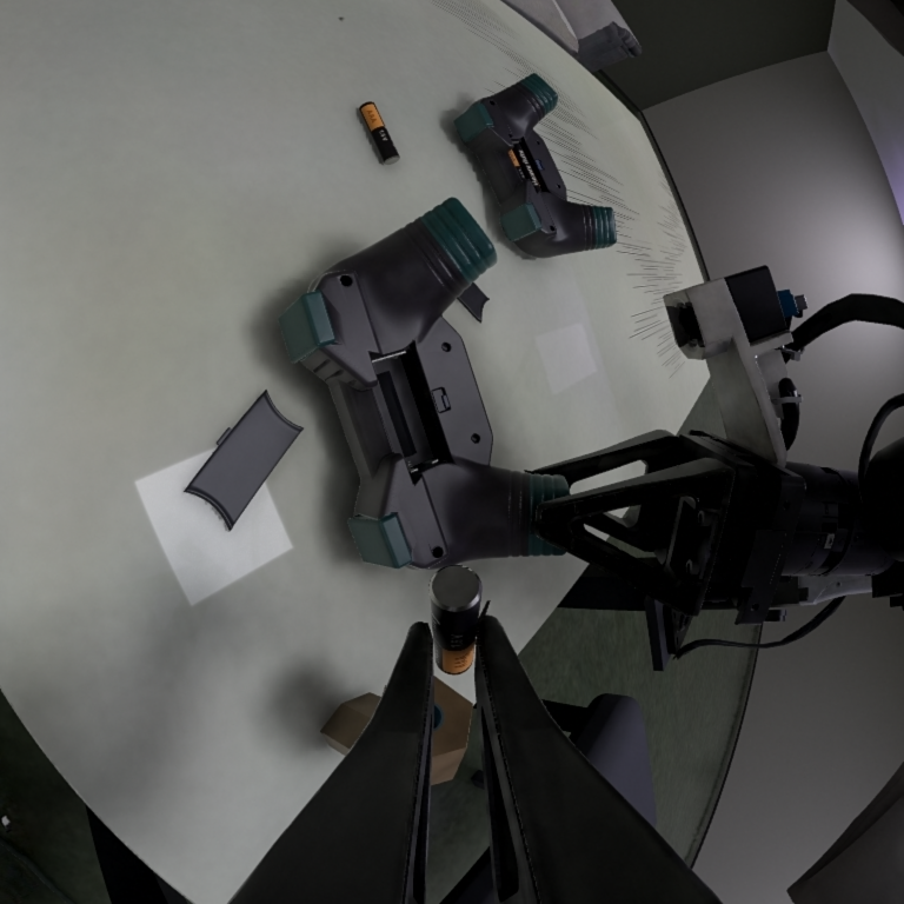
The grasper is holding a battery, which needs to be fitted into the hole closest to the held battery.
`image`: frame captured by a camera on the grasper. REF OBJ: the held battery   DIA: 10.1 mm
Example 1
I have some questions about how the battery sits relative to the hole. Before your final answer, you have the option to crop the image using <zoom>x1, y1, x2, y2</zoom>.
<zoom>320, 540, 580, 800</zoom>
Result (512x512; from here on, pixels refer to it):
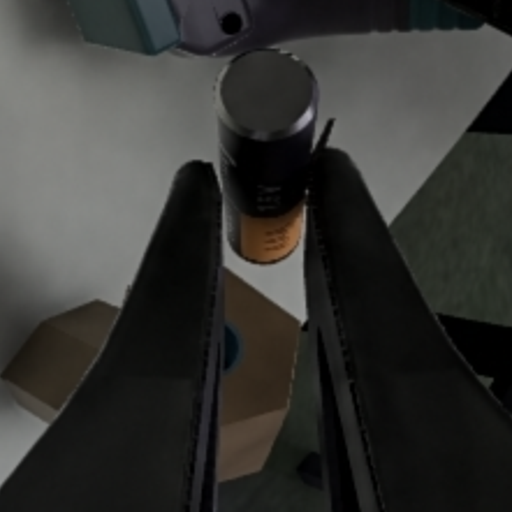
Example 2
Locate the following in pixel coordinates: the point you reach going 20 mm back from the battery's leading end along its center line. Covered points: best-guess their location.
(264, 182)
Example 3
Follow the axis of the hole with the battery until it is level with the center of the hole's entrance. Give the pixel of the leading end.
(235, 336)
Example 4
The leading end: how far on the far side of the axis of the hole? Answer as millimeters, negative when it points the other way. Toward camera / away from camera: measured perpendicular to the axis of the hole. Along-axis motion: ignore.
3.1
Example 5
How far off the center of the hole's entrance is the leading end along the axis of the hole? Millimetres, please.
31.0 mm
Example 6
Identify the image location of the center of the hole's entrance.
(205, 345)
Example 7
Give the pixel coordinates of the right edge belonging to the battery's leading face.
(298, 241)
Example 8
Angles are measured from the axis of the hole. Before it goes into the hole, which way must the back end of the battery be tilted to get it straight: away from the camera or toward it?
The back end must be tilted 18° away from the camera.
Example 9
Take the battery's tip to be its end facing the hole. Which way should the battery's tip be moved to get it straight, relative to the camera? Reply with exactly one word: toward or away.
toward
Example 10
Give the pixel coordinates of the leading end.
(263, 234)
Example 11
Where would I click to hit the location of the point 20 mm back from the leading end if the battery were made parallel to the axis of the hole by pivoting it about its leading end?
(286, 143)
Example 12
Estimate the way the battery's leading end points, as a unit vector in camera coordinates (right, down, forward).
[0.00, 0.69, 0.72]
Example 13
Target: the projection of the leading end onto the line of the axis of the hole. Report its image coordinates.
(227, 244)
